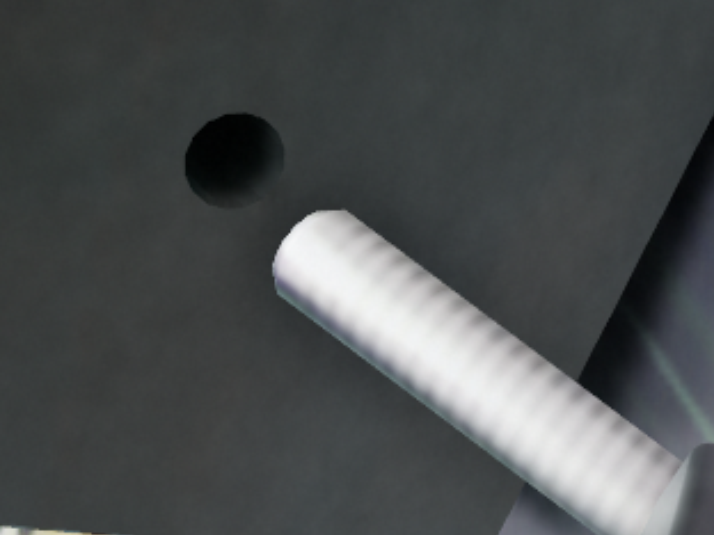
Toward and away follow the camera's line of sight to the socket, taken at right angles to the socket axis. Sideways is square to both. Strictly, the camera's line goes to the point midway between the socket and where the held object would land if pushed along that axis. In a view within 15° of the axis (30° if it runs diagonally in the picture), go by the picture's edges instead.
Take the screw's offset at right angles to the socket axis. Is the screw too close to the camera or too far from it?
Too close
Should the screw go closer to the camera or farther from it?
Farther
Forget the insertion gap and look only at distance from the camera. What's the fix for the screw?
Move it away from the camera.
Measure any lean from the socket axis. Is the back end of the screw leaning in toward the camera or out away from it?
away
